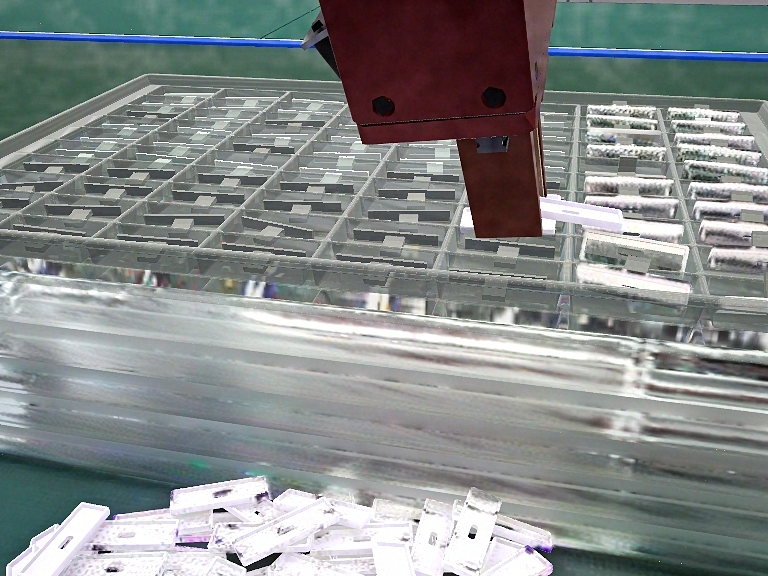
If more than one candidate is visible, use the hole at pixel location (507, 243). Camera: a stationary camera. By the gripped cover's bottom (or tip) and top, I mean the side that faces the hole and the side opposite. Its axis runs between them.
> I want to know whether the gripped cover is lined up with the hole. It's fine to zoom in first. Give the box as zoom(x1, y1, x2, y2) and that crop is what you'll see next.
zoom(280, 70, 690, 480)
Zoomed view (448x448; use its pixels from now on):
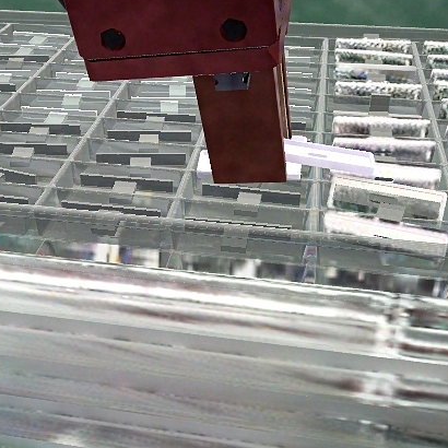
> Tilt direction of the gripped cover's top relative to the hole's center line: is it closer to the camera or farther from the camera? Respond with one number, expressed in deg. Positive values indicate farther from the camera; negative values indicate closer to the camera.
-1
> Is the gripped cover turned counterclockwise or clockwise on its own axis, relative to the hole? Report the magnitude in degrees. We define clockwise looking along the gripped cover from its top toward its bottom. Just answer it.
counterclockwise, 2°
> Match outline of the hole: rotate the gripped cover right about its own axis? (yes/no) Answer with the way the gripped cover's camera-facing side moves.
no
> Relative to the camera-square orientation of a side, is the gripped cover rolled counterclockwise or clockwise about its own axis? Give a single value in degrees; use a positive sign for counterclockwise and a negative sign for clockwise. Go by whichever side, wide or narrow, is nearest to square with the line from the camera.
+6
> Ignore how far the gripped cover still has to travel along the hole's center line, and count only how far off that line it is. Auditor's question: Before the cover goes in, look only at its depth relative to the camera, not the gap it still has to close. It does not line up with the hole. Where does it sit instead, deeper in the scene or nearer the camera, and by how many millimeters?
Deeper in the scene, 5 mm
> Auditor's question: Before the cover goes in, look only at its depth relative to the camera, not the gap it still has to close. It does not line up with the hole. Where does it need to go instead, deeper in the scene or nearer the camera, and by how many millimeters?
Nearer the camera, 5 mm
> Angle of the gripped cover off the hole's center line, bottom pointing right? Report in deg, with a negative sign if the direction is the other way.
-6
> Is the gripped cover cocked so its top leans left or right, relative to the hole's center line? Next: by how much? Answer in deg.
right, 6°
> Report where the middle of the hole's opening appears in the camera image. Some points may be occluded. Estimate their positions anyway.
[248, 189]
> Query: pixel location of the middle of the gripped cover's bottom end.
[316, 159]
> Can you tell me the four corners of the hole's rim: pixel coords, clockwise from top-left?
[191, 171], [312, 181], [310, 208], [181, 197]
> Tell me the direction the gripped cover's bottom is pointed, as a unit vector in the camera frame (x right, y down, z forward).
[-0.09, 0.86, 0.51]
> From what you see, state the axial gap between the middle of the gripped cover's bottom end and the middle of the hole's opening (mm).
10 mm
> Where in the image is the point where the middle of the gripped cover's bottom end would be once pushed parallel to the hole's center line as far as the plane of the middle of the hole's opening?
[313, 187]
